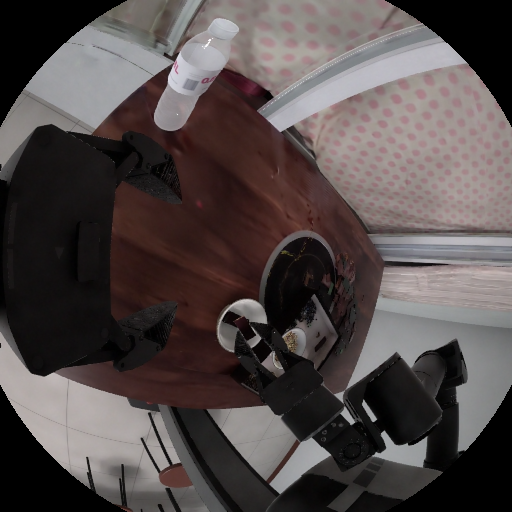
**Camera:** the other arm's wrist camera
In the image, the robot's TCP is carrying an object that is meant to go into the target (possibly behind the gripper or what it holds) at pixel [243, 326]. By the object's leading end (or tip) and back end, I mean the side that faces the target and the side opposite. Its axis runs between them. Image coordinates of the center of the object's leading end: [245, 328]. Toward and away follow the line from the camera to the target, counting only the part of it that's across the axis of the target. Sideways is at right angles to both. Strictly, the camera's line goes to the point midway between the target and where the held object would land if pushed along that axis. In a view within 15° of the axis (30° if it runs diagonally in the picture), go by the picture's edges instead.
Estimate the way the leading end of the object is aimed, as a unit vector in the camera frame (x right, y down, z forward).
[-0.36, -0.11, 0.93]
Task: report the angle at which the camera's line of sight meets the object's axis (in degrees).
32.2°
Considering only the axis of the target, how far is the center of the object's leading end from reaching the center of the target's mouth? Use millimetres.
Can't tell exactly at this size: roughly 0 to 37 mm. A closer look would settle it.
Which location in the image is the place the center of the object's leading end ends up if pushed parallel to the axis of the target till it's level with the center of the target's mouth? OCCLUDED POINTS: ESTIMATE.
[242, 327]
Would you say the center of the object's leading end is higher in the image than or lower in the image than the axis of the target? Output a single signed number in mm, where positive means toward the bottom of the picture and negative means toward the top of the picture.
+0.7
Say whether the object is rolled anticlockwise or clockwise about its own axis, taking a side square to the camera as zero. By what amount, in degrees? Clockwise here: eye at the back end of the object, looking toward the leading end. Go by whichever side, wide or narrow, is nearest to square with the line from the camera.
Clockwise, 3.1°
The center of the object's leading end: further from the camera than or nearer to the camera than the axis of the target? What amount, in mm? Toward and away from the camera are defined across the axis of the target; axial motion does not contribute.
Hard to tell from this view: somewhere between 6.0 mm nearer and 4.0 mm further. I'd look again from closer, or from another side.
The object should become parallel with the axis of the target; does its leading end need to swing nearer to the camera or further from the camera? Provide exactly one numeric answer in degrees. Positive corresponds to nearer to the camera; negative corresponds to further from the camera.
+8.5
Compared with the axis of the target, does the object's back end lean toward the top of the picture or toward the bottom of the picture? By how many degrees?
Down, 12.0°
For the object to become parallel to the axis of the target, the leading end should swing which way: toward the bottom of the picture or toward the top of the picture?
Down
